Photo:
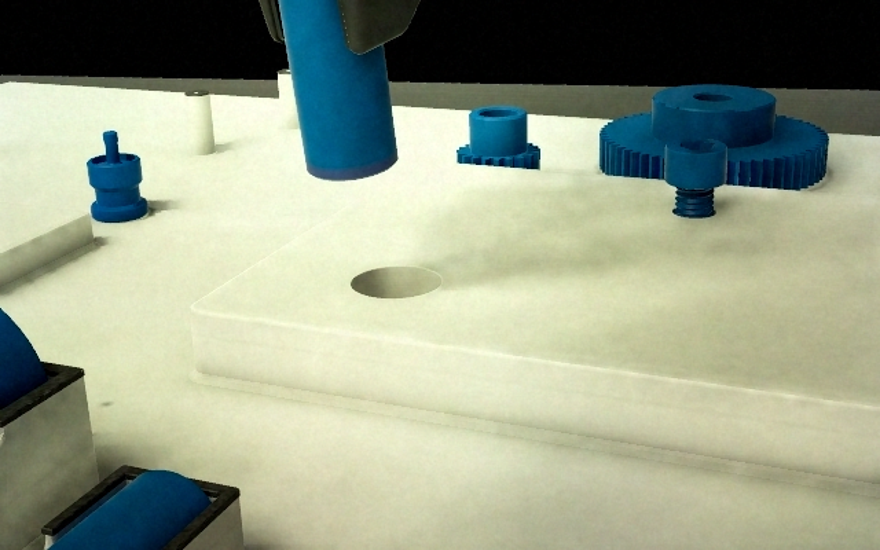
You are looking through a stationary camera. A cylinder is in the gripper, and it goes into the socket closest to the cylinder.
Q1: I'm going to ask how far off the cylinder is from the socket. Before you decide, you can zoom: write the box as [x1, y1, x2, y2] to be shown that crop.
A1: [190, 0, 670, 480]
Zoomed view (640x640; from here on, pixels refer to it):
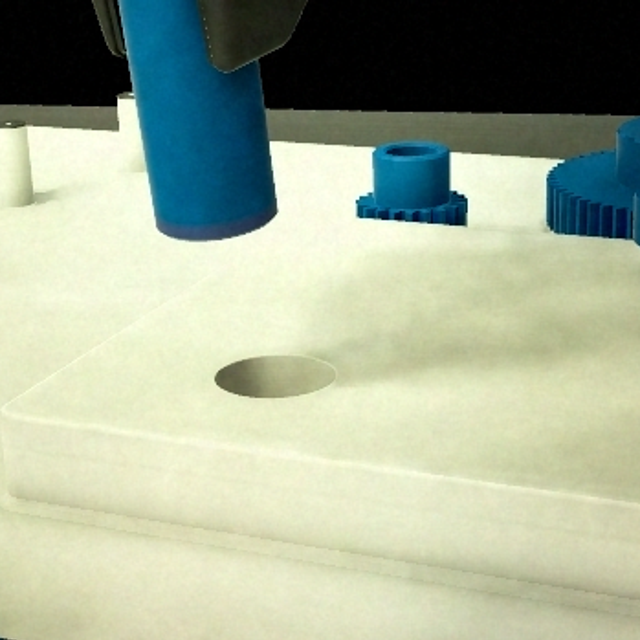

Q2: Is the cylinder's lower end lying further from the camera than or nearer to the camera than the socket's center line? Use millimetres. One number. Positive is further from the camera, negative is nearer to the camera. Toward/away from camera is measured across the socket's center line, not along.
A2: -6.6

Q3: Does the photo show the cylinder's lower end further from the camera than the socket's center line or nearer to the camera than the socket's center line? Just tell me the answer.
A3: nearer

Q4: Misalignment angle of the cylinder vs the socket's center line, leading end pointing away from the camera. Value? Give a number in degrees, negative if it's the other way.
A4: 4

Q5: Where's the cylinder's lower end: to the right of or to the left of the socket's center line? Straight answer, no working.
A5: left

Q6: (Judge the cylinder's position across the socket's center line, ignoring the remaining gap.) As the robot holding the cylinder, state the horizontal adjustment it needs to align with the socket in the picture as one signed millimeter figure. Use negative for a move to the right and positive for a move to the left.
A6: -6.8 mm
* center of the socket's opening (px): (275, 374)
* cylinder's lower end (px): (217, 220)
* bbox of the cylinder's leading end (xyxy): [156, 199, 278, 243]
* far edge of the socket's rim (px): (273, 354)
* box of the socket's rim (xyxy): [215, 354, 335, 397]
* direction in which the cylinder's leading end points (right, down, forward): [0.11, 0.90, 0.42]
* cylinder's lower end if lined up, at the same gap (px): (268, 205)
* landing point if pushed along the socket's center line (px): (227, 394)
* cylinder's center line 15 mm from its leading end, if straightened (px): (211, 105)
